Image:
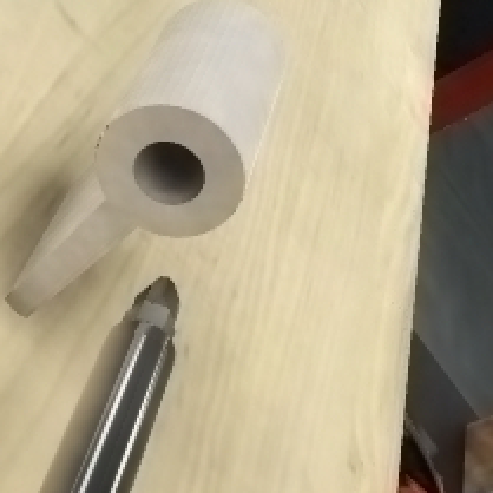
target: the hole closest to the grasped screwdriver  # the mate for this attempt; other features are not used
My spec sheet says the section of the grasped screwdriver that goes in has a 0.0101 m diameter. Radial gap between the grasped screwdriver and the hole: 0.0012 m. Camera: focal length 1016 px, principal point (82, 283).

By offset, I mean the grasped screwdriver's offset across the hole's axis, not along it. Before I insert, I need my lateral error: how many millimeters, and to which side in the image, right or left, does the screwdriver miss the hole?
6 mm, right
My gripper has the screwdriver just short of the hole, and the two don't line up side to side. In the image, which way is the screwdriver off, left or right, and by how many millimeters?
Right, 6 mm
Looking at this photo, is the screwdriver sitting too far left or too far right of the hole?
It's sitting too far right.
